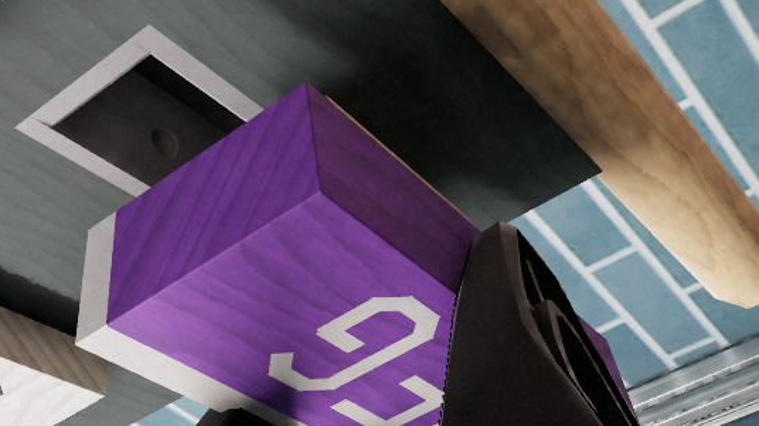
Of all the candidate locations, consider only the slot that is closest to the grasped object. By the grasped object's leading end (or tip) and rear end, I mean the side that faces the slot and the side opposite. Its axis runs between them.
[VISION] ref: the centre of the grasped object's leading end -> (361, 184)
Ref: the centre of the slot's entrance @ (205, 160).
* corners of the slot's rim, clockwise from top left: (54, 127), (151, 54), (338, 188), (248, 242)
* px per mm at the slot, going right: 6.4
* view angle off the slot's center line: 48 degrees
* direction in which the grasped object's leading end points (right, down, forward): [-0.13, -0.67, 0.73]
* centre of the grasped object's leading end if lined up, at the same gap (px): (206, 197)
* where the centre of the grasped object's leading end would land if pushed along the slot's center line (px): (355, 148)

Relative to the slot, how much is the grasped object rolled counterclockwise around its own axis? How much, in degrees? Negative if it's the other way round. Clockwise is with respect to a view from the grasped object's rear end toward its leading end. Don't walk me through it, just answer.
-1

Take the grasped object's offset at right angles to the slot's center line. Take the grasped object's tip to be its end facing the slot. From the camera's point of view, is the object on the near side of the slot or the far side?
The far side.

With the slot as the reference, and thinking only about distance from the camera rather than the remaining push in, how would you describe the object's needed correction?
Closer to the camera

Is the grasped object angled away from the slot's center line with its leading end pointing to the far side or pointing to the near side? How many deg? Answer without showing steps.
far side, 3 degrees

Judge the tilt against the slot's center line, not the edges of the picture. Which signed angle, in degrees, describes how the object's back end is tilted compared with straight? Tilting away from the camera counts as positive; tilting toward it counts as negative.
-3°

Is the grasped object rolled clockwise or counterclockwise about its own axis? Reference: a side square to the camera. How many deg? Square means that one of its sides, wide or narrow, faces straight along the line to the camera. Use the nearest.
counterclockwise, 30 degrees

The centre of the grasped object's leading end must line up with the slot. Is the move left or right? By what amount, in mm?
left, 24 mm

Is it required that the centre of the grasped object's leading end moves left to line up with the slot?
yes
